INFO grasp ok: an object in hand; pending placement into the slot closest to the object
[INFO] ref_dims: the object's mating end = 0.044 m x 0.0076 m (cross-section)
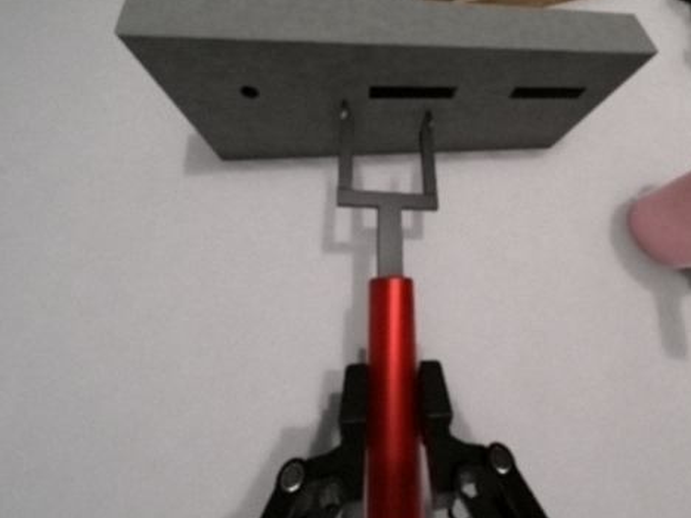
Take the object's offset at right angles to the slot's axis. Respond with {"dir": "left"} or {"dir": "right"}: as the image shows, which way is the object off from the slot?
{"dir": "left"}
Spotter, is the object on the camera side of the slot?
Yes
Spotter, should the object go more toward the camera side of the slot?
No
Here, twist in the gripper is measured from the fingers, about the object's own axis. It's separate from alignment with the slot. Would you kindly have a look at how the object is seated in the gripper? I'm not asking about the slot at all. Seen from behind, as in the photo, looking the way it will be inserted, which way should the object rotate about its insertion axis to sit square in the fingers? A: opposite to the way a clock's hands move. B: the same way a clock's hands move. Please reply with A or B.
A
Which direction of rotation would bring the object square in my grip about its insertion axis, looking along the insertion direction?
Counterclockwise
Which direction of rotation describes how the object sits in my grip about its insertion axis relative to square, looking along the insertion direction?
Clockwise
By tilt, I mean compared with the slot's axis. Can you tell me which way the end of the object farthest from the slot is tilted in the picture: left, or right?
Left
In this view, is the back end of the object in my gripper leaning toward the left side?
Yes
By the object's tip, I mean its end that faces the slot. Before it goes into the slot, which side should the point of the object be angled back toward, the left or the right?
It should be angled back toward the left.
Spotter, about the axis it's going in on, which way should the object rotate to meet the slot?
Counterclockwise
